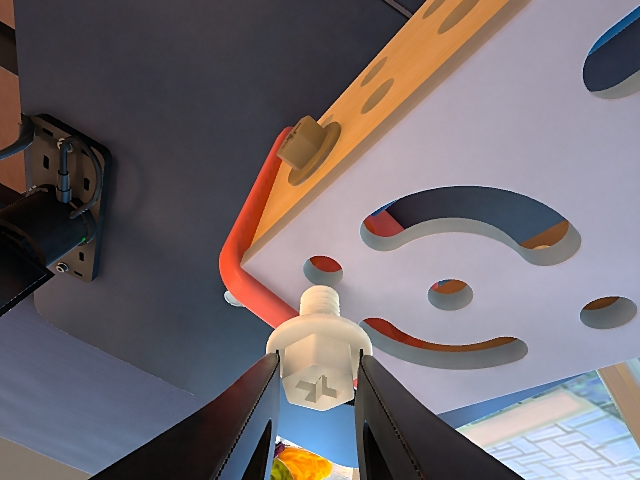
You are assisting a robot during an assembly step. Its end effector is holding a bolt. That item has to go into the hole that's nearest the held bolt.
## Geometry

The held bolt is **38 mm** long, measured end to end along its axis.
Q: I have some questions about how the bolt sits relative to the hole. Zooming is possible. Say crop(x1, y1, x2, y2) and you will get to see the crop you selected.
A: crop(230, 250, 420, 440)
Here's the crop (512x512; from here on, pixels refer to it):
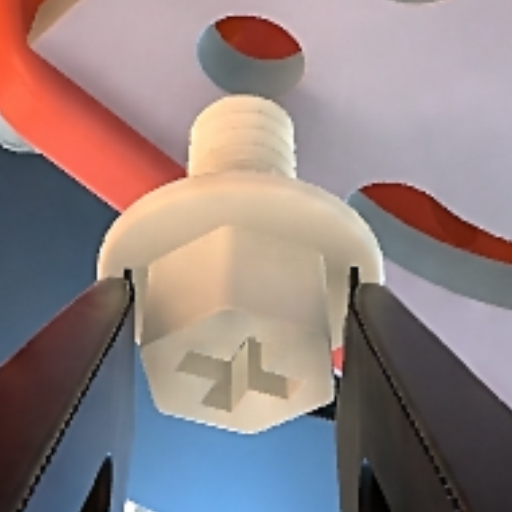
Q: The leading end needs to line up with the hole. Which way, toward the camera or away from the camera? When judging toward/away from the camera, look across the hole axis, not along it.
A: toward
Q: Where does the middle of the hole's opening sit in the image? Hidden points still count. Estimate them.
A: (250, 59)
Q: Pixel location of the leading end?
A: (245, 123)
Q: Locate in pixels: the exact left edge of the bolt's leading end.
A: (200, 115)
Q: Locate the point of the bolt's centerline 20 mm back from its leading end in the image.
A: (244, 236)
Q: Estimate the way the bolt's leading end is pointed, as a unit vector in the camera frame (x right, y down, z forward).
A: [0.01, -0.54, 0.84]
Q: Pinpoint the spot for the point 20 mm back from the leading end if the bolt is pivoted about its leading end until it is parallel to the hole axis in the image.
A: (213, 238)
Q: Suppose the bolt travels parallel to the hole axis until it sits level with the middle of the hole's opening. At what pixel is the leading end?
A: (252, 96)
